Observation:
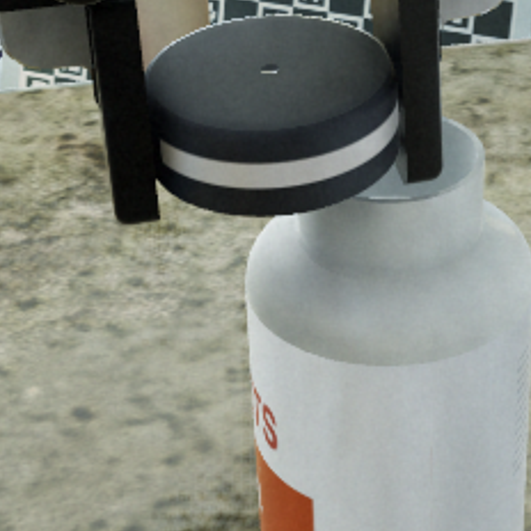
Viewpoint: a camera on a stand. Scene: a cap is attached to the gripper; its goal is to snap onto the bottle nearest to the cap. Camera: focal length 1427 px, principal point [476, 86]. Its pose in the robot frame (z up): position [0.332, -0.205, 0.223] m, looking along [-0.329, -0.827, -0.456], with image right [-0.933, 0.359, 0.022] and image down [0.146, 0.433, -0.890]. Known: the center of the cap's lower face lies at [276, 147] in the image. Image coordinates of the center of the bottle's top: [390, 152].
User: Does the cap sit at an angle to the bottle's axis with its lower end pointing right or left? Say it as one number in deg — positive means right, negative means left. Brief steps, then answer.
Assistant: Lower end at [276, 147]
10 mm back along its center line: [271, 93]
If it were straight, that would be at [273, 92]
The difference has a component of 1.5 px left
At about 6.44 px/mm, that's 1.5 / 6.44 = 0.2 mm
Its rear end leans asin(0.2 / 10) = 1° that way, so its lower end points right
Answer: 1

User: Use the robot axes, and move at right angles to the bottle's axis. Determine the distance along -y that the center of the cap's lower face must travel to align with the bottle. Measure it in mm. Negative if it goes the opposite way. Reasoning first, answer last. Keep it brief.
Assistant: Move right ≈ 18.6 mm, along [-0.96, 0.26, 0.00]
Move to the far side ≈ 6.8 mm, along [-0.26, -0.96, 0.00]
y: 18.6 × 0.26 + 6.8 × -0.96 = -1.7 mm
Answer: 1.7

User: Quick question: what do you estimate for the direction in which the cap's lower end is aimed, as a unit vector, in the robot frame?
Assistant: [-0.03, -0.03, -1.00]

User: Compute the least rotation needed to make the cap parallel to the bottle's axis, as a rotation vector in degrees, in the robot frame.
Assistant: [2, -2, 0]

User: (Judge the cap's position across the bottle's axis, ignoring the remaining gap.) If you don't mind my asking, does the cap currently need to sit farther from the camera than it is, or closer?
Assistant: farther

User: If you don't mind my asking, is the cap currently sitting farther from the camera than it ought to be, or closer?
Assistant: closer

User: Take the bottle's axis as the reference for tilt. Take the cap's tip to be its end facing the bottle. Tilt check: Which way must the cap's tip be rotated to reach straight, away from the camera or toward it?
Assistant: The tip must be rotated 2° toward the camera.

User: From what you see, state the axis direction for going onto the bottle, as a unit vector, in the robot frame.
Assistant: [0.00, 0.00, -1.00]

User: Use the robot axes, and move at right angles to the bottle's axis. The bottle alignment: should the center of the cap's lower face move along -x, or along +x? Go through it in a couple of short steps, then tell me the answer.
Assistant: Move right ≈ 18.6 mm, along [-0.96, 0.26, 0.00]
Move to the far side ≈ 6.8 mm, along [-0.26, -0.96, 0.00]
x: 18.6 × -0.96 + 6.8 × -0.26 = -19.6 mm
Answer: -x

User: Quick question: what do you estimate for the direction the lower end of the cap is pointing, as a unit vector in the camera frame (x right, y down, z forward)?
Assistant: [0.00, 0.87, 0.49]

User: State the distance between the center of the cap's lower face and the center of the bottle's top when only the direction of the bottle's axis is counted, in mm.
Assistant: 5.5 mm

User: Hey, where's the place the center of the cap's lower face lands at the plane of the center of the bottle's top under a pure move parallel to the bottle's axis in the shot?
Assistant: [277, 177]

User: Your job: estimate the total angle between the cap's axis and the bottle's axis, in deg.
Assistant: 3°
